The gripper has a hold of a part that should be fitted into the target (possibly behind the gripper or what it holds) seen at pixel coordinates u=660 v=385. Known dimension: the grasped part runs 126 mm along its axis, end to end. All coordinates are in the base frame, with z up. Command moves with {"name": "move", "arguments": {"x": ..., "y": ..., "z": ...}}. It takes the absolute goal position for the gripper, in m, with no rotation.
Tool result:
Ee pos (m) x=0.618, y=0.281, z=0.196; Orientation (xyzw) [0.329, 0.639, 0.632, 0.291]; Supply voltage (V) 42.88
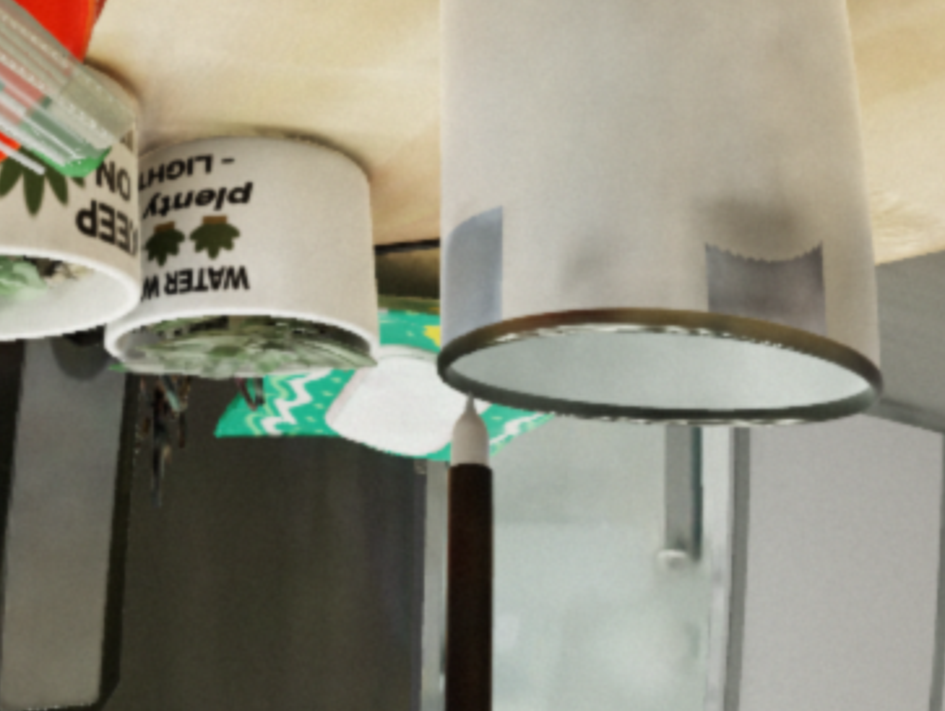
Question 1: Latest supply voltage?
42.88 V
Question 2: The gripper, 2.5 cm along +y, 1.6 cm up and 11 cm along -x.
{"name": "move", "arguments": {"x": 0.508, "y": 0.306, "z": 0.212}}
